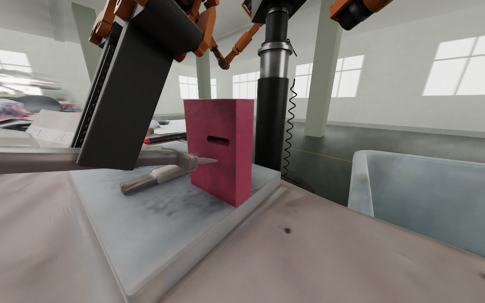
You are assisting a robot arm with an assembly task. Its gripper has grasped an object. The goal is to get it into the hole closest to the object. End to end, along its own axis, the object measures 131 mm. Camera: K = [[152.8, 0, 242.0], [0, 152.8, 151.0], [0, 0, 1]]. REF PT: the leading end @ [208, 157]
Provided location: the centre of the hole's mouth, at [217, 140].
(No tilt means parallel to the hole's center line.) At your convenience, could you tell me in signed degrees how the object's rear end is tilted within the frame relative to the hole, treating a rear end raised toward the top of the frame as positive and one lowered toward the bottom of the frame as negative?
+14°
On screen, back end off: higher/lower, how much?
Higher, 14°
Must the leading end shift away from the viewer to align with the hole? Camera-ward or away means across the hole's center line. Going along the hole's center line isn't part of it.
no
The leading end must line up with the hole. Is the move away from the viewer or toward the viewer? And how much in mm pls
toward, 9 mm
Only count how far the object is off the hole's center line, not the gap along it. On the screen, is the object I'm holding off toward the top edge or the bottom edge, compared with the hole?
bottom
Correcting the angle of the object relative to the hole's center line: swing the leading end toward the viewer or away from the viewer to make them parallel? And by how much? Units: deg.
toward, 6°
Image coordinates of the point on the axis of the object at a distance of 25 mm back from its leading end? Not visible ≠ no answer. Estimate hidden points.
[184, 158]
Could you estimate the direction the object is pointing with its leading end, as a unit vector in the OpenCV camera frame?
[0.58, 0.02, 0.81]
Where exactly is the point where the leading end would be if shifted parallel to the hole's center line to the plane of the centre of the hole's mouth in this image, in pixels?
[215, 155]
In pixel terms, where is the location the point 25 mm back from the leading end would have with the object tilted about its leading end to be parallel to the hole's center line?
[184, 165]
